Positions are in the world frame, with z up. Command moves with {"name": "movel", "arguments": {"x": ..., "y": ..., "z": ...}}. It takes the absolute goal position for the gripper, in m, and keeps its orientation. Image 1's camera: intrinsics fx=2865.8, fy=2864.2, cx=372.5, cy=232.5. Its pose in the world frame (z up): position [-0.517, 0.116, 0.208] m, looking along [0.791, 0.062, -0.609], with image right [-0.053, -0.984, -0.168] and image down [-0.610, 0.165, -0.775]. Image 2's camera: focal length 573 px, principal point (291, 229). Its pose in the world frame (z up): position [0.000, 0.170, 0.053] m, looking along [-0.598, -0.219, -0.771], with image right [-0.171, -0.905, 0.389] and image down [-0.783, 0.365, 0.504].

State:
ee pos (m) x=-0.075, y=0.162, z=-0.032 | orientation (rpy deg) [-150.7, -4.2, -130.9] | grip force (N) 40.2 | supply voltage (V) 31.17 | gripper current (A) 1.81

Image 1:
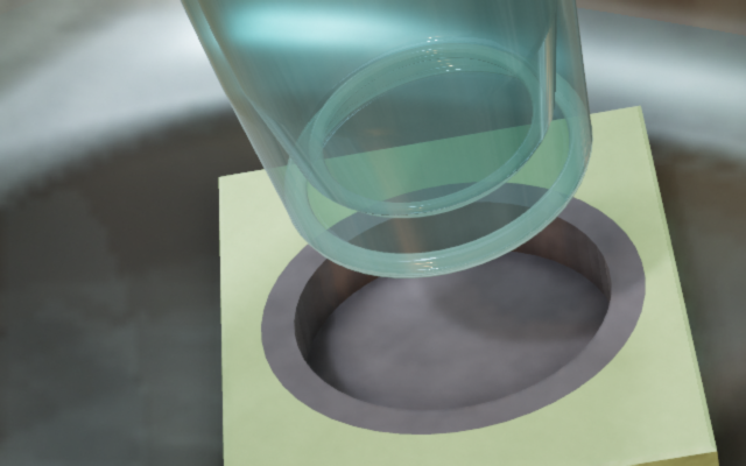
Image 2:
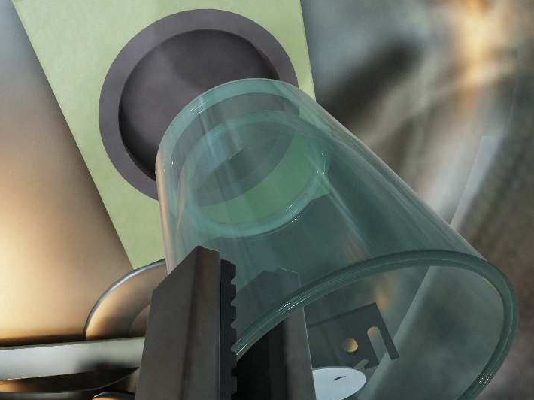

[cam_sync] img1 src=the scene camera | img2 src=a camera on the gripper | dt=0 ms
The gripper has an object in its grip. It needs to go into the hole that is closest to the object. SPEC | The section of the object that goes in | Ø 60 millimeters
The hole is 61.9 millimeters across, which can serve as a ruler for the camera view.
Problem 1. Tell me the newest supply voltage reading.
31.17 V

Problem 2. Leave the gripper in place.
{"name": "movel", "arguments": {"x": -0.075, "y": 0.162, "z": -0.032}}

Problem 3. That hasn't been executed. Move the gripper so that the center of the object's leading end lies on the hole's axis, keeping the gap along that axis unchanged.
{"name": "movel", "arguments": {"x": -0.072, "y": 0.165, "z": -0.032}}
